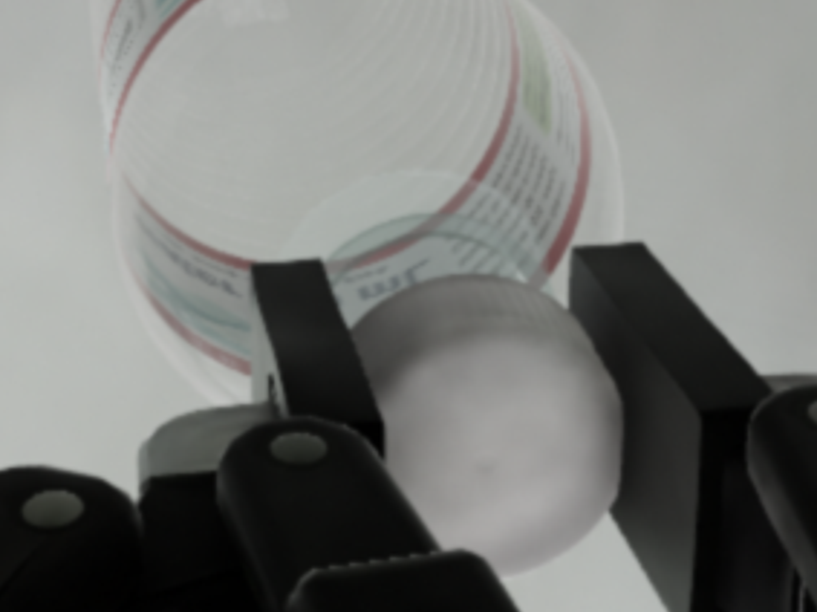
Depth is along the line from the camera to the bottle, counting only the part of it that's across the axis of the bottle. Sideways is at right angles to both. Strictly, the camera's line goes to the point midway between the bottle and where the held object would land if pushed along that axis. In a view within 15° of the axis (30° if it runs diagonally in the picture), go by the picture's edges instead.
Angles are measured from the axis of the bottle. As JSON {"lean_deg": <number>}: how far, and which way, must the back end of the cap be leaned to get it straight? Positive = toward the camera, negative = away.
{"lean_deg": -3}
